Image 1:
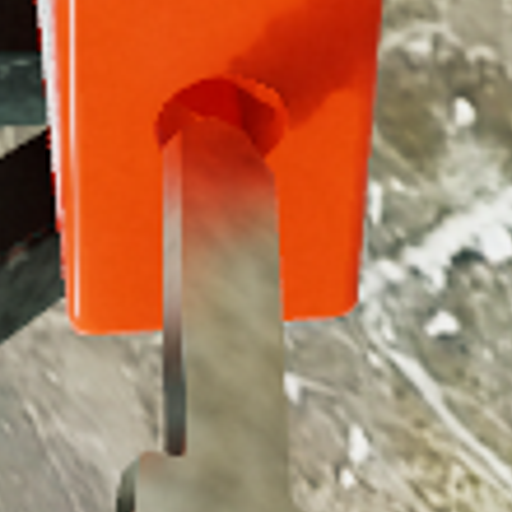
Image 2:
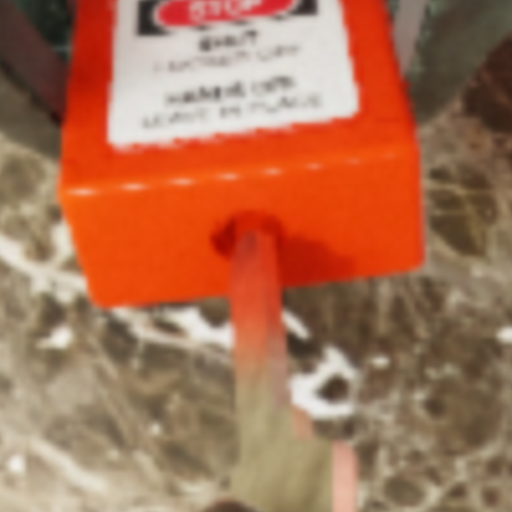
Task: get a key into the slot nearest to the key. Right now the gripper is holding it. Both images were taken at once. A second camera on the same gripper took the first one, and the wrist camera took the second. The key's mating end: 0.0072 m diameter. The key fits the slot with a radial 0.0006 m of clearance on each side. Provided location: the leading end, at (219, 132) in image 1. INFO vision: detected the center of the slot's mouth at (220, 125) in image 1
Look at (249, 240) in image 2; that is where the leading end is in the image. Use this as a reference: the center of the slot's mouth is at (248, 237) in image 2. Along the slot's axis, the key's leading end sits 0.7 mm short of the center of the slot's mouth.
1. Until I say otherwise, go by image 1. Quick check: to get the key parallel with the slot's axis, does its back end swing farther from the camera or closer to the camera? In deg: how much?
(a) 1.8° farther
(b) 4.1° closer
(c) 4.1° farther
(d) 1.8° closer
a
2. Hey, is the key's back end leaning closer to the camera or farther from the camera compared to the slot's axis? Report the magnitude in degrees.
Closer, 1.8°
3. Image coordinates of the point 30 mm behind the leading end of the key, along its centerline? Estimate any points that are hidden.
(227, 507)
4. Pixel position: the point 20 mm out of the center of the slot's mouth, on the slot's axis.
(262, 362)
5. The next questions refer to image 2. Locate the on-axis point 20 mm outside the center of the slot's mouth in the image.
(258, 380)
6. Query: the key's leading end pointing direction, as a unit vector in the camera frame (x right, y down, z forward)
[-0.06, -0.45, 0.89]
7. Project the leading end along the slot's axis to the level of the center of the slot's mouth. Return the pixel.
(248, 235)
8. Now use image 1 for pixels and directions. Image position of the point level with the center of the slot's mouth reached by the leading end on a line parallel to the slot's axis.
(217, 124)
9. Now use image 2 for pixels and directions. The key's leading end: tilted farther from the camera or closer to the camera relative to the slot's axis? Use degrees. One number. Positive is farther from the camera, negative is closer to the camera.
5.9
